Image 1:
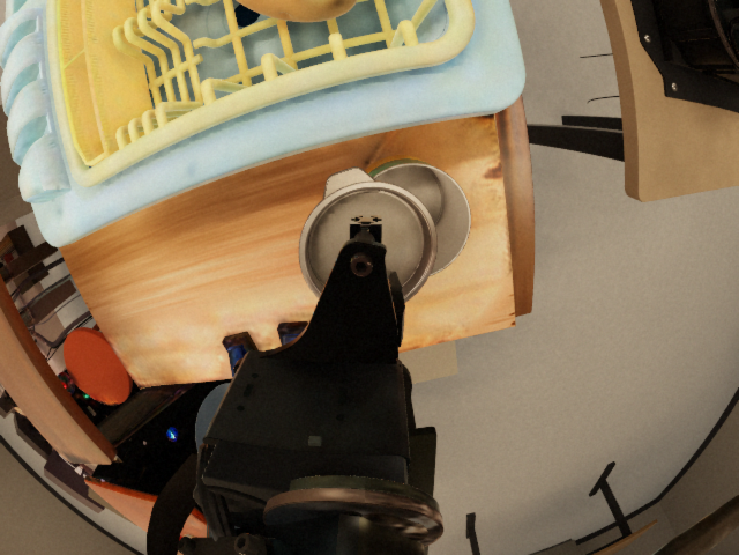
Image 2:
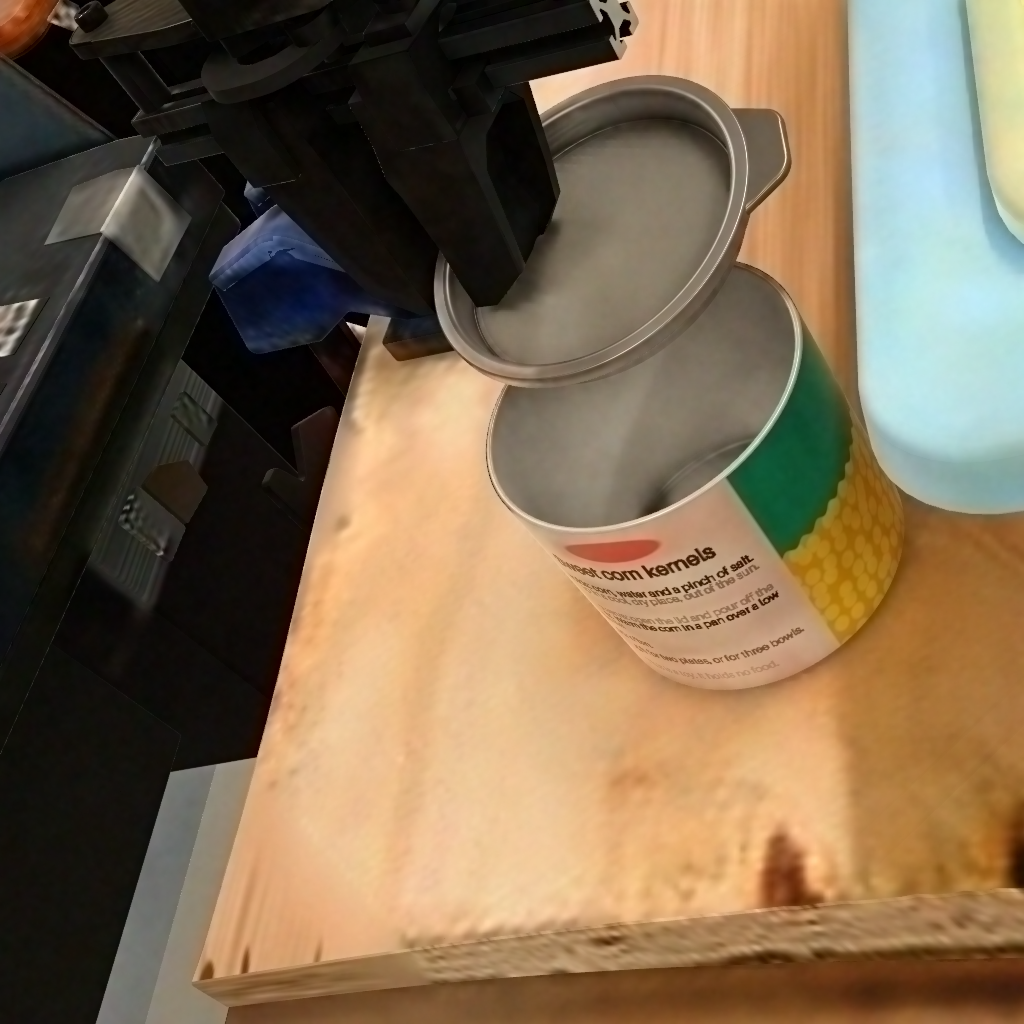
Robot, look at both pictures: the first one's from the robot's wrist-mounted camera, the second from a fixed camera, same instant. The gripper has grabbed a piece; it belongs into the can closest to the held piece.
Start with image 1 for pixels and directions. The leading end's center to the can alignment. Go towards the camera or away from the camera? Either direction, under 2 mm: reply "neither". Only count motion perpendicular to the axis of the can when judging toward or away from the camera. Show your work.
Image 1: leading end at (367, 246), can at (412, 224)
Image 2: leading end at (605, 251), can at (634, 388)
Let g be the gap along the axis, d the offset away from image 1's camera, and s the offset to the right in image 1
s ≈ -23.2 mm
In image 1 it looks -0.7 mm out along the axis: 0.32 g + 0.92 d + 0.22 s = -0.7
In image 2 it looks 22.6 mm out along the axis: 0.76 g + 0.29 d - 0.58 s = 22.6
Solving: g = 11.8 mm, d = 0.7 mm
Answer: neither

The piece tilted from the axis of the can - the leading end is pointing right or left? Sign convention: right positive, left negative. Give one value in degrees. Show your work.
Leading end at (367, 246)
10 mm back along its center line: (371, 254)
If it were straight, that would be at (367, 255)
The difference has a component of 4.0 px right
At about 2.34 px/mm, that's 4.0 / 2.34 = 1.7 mm
Its back end leans asin(1.7 / 10) = 10° that way, so its leading end points left
Answer: -10

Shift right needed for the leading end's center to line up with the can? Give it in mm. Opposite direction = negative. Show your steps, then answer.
Leading end at (367, 246), can at (412, 224)
Gap along the axis ≈ 11.8 mm
Pushed straight in, it lands at (366, 238)
Its miss has a component of 47.7 px left
Scale that way ≈ 2.06 px/mm
Offset = 47.7 / 2.06 = 23.2 mm
Answer: +23.2
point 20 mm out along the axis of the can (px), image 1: (419, 238)
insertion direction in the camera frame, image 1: [-0.02, -0.43, 0.90]
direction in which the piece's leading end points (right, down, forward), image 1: [-0.20, -0.41, 0.89]
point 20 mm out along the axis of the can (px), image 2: (580, 311)
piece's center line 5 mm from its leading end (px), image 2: (591, 235)
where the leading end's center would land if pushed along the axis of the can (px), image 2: (635, 295)

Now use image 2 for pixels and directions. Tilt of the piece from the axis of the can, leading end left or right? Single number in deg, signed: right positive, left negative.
+6

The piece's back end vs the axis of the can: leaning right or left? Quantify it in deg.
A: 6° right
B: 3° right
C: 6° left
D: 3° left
C
